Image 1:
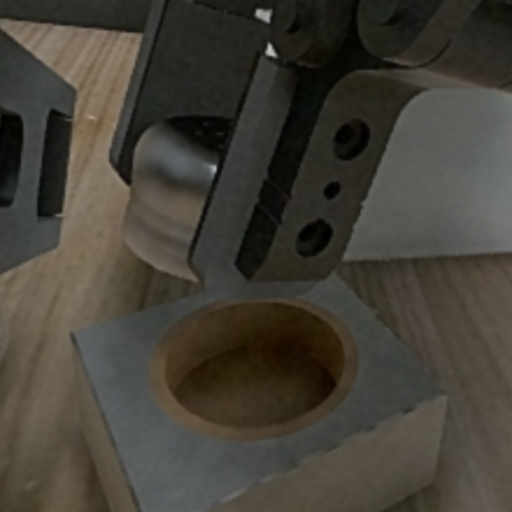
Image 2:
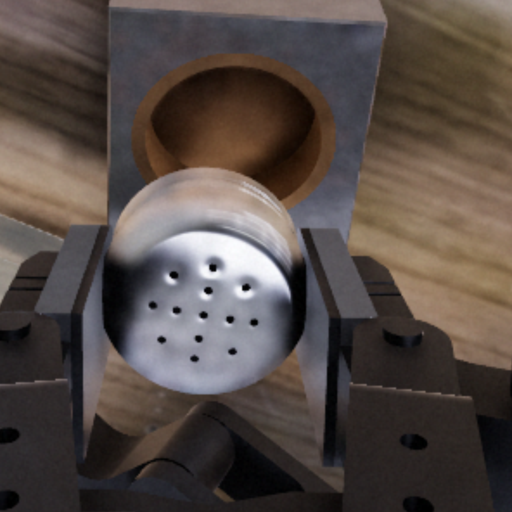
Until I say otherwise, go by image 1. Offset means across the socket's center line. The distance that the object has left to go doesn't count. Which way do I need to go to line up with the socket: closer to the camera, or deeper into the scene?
Closer to the camera.
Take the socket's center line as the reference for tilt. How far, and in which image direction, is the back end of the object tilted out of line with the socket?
13° to the right
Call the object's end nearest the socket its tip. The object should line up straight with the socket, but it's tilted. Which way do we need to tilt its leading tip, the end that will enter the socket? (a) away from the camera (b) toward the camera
a
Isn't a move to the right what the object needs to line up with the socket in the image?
Yes
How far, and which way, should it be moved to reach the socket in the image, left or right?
7.7 mm right
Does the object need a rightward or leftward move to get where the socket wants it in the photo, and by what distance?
Rightward, 7.7 mm
